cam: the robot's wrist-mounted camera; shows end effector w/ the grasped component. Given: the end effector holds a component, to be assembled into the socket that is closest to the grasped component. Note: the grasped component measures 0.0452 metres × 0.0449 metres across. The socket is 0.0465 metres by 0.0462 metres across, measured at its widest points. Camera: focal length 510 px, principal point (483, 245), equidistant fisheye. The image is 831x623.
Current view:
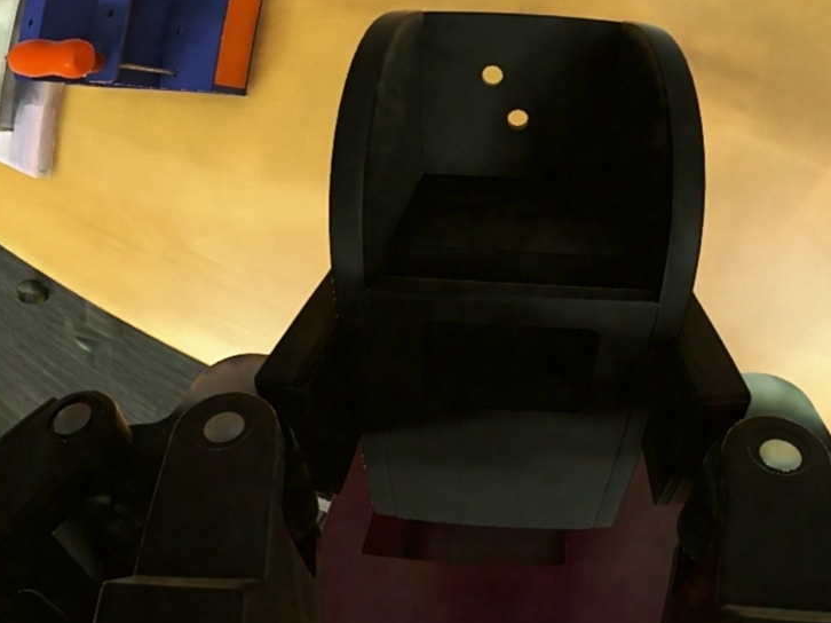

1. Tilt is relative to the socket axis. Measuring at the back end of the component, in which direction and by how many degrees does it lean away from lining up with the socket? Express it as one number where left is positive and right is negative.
-7.9°
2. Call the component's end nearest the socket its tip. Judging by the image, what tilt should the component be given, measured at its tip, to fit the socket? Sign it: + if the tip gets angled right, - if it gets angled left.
7.9°
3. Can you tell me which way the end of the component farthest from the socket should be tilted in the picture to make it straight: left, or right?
Left
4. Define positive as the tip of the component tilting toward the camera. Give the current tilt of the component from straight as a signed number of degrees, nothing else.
-2.0
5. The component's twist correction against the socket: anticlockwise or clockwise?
The twist correction is clockwise.
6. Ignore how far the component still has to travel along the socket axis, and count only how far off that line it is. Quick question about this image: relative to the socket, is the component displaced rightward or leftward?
It's displaced rightward.
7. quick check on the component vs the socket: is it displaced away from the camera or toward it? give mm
toward the camera, 5.1 mm
